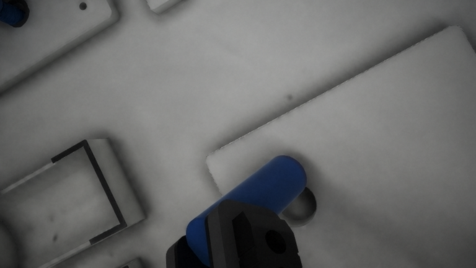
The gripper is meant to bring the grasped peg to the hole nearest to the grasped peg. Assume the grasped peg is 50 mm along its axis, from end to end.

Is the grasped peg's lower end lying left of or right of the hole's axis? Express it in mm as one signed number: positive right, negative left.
-1.8
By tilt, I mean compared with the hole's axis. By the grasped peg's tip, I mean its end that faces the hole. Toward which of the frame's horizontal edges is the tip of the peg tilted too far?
Toward the top edge
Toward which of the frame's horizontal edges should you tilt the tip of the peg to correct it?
Toward the bottom edge
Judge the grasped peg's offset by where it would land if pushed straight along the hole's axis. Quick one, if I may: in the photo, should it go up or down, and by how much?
Down, 11.8 mm
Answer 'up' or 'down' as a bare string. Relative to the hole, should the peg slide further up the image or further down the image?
down
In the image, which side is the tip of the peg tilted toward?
Right
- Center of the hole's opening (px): (293, 204)
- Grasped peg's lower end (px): (287, 175)
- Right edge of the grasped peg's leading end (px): (307, 178)
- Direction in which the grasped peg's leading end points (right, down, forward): [0.52, -0.31, 0.80]
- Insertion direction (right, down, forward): [0.21, -0.01, 0.98]
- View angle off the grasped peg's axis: 35 degrees
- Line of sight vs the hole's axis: 10 degrees
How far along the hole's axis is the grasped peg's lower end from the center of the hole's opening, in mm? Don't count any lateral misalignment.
Hard to tell from nearly end-on: about 0 to 13 mm. A look from the side would settle it.
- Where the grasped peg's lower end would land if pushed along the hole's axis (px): (289, 173)
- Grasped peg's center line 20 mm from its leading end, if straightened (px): (280, 181)
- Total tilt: 27 degrees
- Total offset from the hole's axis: 11.9 mm
